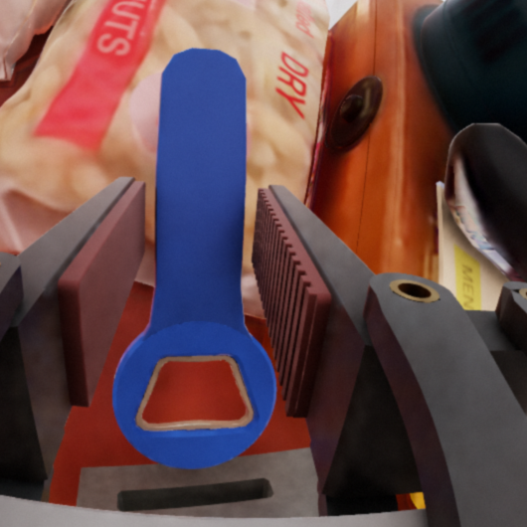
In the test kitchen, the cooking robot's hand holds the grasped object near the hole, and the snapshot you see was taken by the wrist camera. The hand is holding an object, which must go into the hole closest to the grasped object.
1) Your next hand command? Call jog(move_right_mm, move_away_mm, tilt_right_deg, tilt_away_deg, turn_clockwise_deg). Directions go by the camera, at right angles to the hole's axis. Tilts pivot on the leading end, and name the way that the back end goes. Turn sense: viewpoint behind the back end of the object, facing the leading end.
jog(0.1, 0.2, -2, -10, 1)

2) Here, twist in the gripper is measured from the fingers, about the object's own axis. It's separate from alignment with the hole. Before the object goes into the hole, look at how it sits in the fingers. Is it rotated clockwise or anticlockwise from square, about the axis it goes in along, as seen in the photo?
It's rotated anticlockwise from square.

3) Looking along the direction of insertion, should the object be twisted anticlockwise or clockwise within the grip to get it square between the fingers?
clockwise

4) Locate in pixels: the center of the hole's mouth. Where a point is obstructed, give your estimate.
(195, 495)

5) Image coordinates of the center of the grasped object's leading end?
(193, 465)

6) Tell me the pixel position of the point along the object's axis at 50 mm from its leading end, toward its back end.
(197, 311)

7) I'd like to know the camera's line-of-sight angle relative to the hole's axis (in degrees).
46°

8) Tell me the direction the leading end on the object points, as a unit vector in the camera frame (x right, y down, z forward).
[-0.03, 0.99, 0.14]

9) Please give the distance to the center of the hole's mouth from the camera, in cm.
15.8 cm

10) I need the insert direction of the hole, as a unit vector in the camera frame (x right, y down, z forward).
[0.01, 0.95, 0.31]

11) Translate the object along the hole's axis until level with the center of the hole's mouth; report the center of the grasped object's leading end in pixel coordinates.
(195, 496)
